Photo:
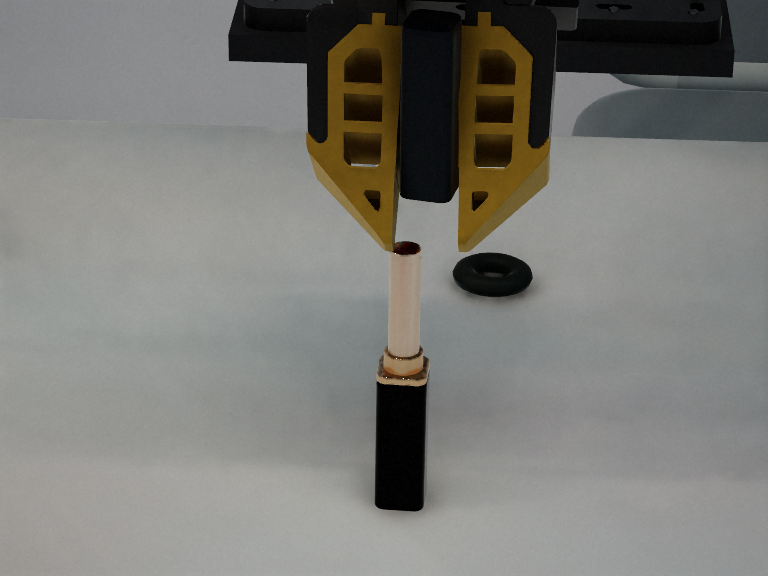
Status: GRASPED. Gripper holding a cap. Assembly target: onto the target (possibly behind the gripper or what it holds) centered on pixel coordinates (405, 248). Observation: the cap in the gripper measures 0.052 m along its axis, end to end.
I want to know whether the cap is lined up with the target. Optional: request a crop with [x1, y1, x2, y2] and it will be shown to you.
[350, 60, 620, 330]
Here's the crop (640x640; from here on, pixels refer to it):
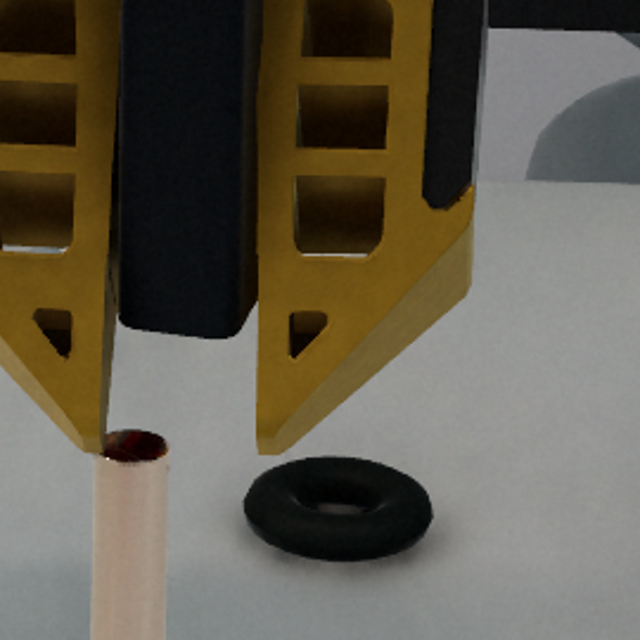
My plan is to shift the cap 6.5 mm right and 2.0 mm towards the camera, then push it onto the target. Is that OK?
No. That move goes the wrong way. Move the cap 6.5 mm left and 2.0 mm towards the camera. Then push it straight on.
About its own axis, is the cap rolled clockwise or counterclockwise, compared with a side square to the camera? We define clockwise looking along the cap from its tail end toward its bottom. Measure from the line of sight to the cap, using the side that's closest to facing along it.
Clockwise
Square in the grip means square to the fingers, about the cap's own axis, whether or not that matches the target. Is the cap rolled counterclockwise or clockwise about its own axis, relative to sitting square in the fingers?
Clockwise
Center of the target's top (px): x=131, y=445
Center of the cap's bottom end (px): x=189, y=307
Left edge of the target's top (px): x=93, y=444
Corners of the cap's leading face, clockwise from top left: x=145, y=273, x=264, y=288, x=233, y=342, x=113, y=327
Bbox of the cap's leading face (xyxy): [113, 273, 264, 342]
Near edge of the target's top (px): x=131, y=463
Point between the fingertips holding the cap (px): x=179, y=445
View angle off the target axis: 64°
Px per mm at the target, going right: 8.3
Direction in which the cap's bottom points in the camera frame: [0.00, 0.87, 0.48]
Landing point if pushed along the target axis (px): x=185, y=439
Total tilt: 2°
